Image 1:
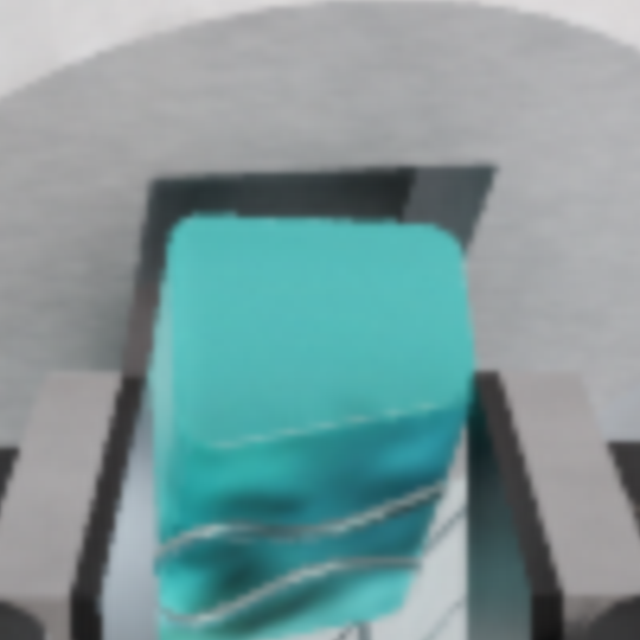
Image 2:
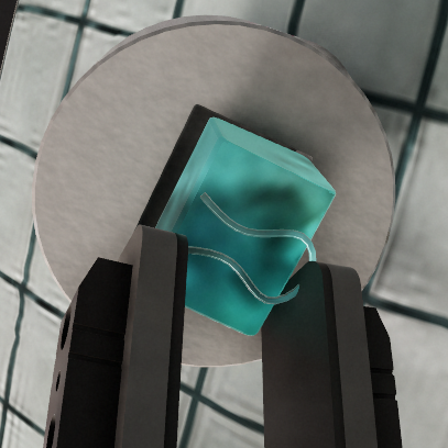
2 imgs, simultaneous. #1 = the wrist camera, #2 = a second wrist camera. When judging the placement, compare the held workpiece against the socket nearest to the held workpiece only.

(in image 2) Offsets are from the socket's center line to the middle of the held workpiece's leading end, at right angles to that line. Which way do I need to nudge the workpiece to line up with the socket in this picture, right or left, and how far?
Left, 1.4 mm

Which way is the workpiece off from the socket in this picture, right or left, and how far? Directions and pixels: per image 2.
Right, 1.4 mm

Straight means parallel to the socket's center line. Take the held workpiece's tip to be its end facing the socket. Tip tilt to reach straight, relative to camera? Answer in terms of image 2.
6° away from the camera.

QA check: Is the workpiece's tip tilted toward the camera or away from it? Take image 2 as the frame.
The tip is tilted 6° toward the camera.

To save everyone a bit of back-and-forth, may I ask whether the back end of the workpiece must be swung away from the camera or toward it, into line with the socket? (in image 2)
Toward

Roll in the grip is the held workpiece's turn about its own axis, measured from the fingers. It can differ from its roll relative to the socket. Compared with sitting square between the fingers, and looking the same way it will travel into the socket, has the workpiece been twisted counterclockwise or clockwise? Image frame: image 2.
clockwise

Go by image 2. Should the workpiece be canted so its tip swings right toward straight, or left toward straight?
Right

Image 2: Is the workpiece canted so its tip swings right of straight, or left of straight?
Left

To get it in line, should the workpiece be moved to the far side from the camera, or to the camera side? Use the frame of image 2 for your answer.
To the far side from the camera, 1.1 mm.

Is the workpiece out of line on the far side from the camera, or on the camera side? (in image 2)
On the camera side, 1.1 mm.

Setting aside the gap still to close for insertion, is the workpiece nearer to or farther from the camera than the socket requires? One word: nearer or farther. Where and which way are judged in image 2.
nearer
